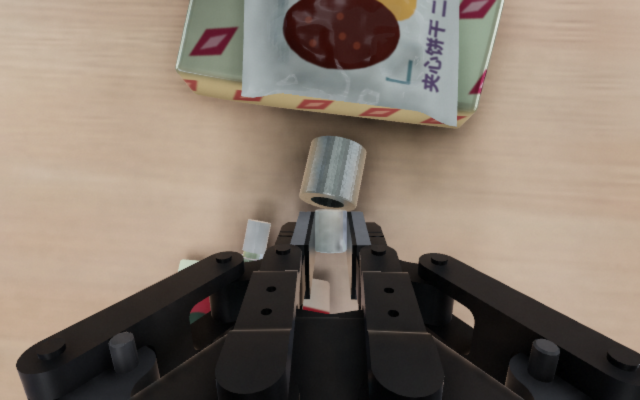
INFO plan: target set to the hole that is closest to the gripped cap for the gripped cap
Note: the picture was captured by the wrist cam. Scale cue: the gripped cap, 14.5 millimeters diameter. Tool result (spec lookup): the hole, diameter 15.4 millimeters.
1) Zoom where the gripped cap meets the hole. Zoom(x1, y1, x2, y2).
zoom(290, 180, 390, 280)
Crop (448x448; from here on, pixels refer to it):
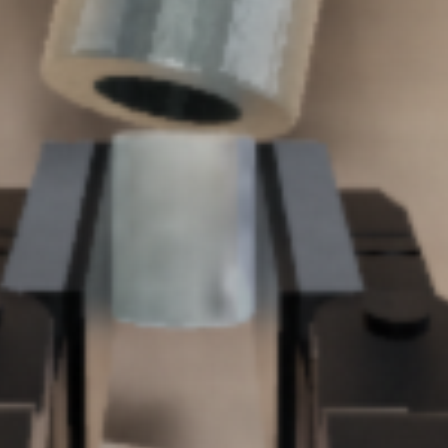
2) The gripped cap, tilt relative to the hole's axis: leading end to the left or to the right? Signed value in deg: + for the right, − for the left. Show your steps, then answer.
Leading end at [183, 133]
10 mm back along its center line: [182, 232]
If it were straight, that would be at [163, 229]
The difference has a component of 19.6 px to the right
At about 10.03 px/mm, that's 19.6 / 10.03 = 2.0 mm
Its back end leans asin(2.0 / 10) = 12° that way, so its leading end points to the left
So: -12
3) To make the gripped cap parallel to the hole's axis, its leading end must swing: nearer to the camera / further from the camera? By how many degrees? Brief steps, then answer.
If it were straight, the gripped cap would be seen about 77° from end-on
It's seen about 92° from end-on
Its back end leans 92 - 77 = 15° further from the camera, so its leading end points nearer to the camera
So: 15 degrees further
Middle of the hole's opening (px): [167, 100]
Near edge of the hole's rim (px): [171, 81]
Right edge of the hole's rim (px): [242, 116]
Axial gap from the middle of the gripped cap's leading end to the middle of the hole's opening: 3.4 mm
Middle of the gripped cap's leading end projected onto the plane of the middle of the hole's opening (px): [189, 101]
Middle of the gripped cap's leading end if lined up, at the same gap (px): [160, 132]
